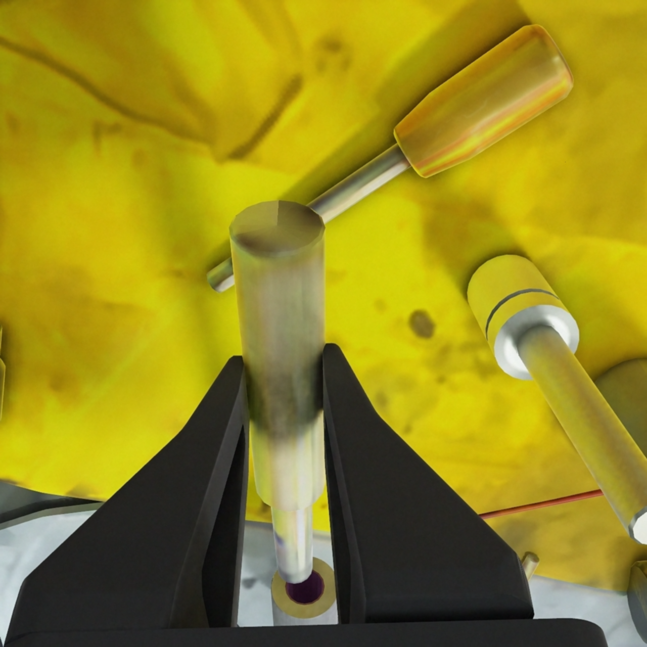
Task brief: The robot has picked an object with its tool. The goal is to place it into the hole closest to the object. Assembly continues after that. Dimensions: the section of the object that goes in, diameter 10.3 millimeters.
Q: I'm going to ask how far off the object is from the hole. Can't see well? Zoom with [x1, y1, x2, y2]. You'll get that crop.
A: [190, 427, 410, 647]
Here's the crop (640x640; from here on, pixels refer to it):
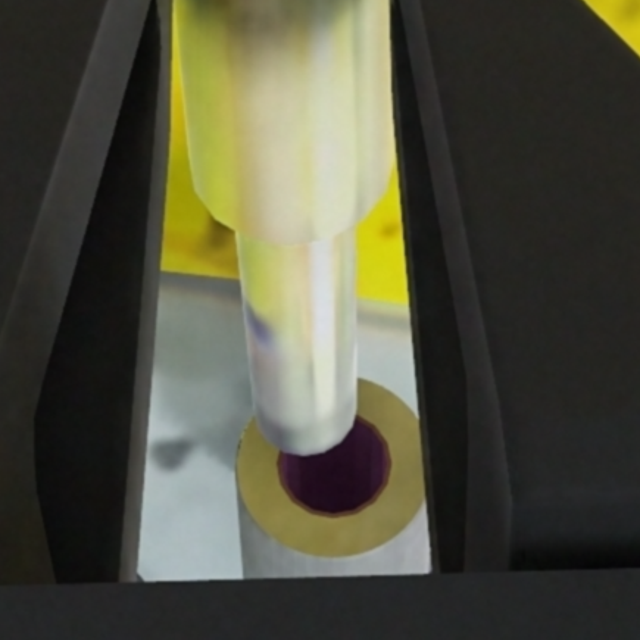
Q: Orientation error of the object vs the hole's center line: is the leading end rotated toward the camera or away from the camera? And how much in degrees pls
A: Toward, 1.3°
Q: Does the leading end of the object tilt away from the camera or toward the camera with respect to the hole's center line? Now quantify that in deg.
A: Toward, 1.3°
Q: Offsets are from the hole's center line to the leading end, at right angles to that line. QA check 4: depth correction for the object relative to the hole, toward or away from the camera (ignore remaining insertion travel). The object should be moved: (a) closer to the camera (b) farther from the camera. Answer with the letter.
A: b
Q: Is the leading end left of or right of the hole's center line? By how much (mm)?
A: Left, 2.8 mm
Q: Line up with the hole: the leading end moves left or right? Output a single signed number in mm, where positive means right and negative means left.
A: 2.8
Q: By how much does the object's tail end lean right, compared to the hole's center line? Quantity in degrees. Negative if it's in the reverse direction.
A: -0.6
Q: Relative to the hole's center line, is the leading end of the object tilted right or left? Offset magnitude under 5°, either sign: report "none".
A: none
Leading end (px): [305, 411]
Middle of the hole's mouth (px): [334, 463]
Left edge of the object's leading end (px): [253, 413]
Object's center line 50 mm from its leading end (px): [289, 91]
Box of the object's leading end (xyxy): [253, 365, 356, 459]
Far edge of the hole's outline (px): [332, 414]
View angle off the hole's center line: 27.6°
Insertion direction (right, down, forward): [-0.01, 0.73, 0.69]
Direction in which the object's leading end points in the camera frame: [0.00, 0.74, 0.67]
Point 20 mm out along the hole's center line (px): [332, 365]
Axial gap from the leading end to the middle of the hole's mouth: 22.3 mm
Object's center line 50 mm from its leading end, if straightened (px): [295, 102]
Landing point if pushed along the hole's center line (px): [308, 519]
